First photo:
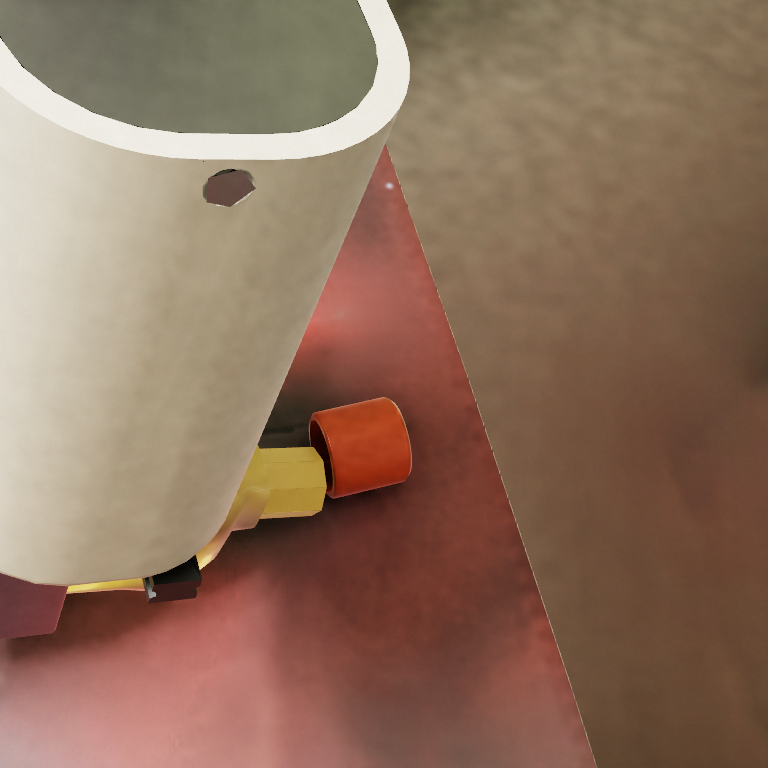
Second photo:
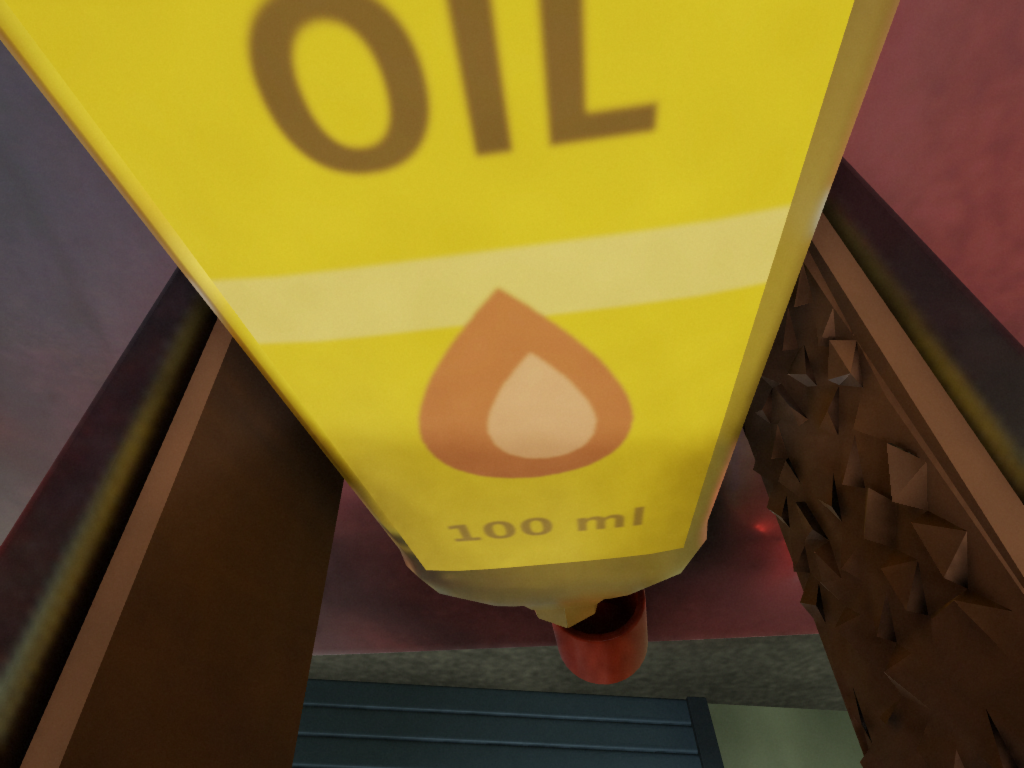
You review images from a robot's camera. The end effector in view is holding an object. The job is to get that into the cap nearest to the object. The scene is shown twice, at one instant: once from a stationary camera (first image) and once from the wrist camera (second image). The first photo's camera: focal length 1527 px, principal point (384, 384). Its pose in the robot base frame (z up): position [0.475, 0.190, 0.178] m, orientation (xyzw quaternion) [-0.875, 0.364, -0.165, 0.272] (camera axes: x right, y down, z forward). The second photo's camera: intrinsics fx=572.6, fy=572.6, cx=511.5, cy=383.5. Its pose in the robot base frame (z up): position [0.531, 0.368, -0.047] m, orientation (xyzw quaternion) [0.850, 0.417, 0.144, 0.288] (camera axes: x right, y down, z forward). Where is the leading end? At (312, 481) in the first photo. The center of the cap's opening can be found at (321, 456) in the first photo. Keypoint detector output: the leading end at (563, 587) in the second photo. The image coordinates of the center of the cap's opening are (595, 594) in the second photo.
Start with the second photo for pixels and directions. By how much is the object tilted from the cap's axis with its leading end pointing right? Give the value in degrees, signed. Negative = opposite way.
-1
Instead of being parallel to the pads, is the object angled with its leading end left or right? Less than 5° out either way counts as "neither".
neither
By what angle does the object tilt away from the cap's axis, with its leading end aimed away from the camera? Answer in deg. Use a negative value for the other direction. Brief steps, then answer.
If it were straight, the object would be seen about 33° from end-on
It's seen about 17° from end-on
Its rear end leans 33 - 17 = 16° toward the camera, so its leading end points away from the camera
So: 16
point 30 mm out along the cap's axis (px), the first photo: (194, 485)
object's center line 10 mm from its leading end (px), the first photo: (271, 483)
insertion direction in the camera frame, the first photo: [0.94, -0.21, 0.26]
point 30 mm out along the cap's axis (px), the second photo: (581, 499)
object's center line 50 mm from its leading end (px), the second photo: (543, 473)
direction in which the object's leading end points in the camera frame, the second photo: [0.13, 0.59, 0.80]
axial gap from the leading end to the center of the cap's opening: 4.1 mm
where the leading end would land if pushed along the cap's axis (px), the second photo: (565, 598)
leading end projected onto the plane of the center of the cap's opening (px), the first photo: (329, 477)
